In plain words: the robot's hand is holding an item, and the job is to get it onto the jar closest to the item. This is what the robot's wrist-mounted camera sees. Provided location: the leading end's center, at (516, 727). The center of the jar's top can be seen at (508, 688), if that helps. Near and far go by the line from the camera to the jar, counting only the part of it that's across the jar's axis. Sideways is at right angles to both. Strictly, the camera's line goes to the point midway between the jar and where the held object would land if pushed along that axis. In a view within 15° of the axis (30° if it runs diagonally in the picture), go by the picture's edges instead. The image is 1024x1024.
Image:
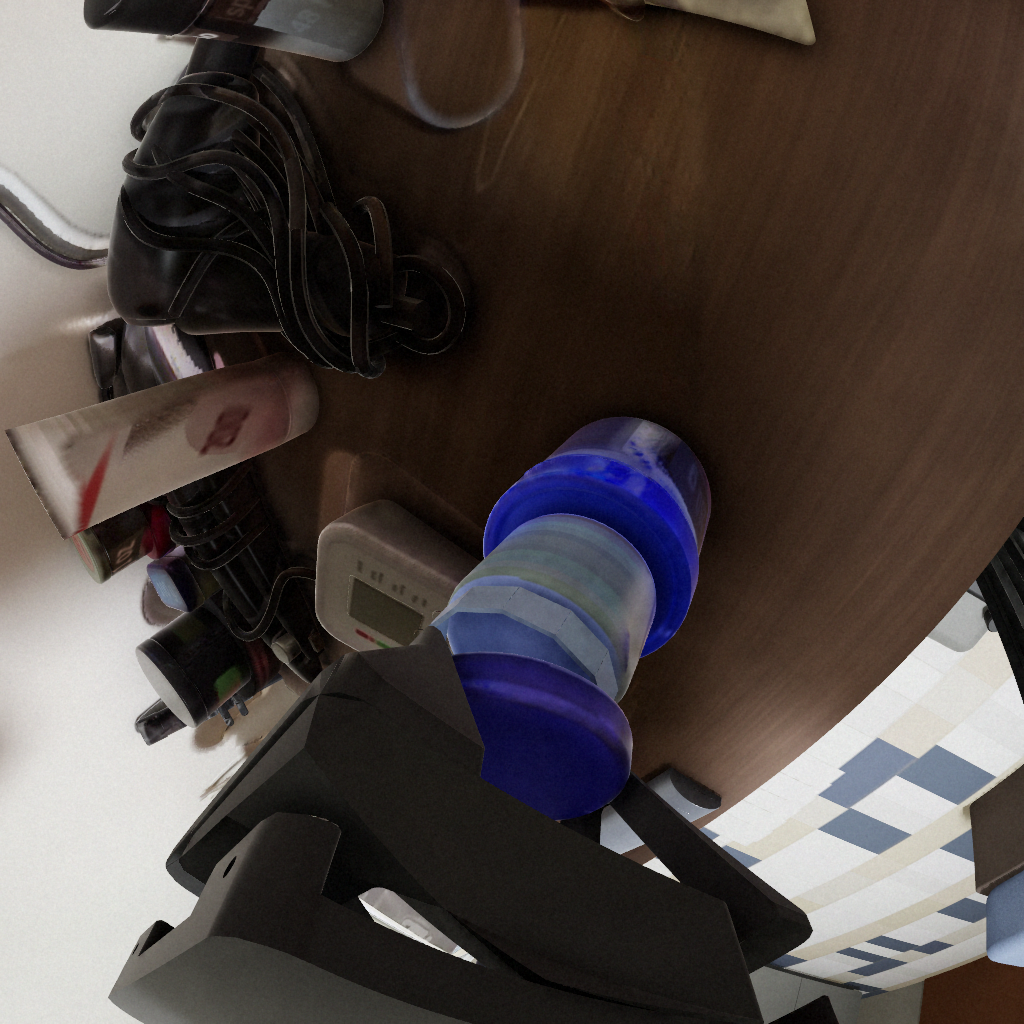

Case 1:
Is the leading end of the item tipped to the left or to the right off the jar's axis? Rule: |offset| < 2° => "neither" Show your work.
Leading end at (516, 727)
10 mm back along its center line: (508, 759)
If it were straight, that would be at (498, 756)
The difference has a component of 9.9 px to the right
At about 4.09 px/mm, that's 9.9 / 4.09 = 2.4 mm
Its tail end leans asin(2.4 / 10) = 14° that way, so its leading end points to the left
So: Left

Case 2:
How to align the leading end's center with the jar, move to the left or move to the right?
Left

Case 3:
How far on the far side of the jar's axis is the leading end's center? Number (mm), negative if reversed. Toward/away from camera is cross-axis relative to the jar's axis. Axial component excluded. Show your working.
Leading end at (516, 727), jar at (508, 688)
Gap along the axis ≈ 8.4 mm
Pushed straight on, it lands at (530, 705)
Its miss has a component of 2.9 px further from the camera
Scale that way ≈ 2.22 px/mm
Offset = 2.9 / 2.22 = 1.3 mm
So: 1.3

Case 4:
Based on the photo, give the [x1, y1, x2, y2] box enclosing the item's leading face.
[408, 647, 631, 787]

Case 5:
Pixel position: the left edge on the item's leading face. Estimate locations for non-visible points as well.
(410, 684)

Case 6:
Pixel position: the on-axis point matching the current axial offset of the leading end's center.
(493, 709)

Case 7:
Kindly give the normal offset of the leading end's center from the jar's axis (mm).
7.5 mm
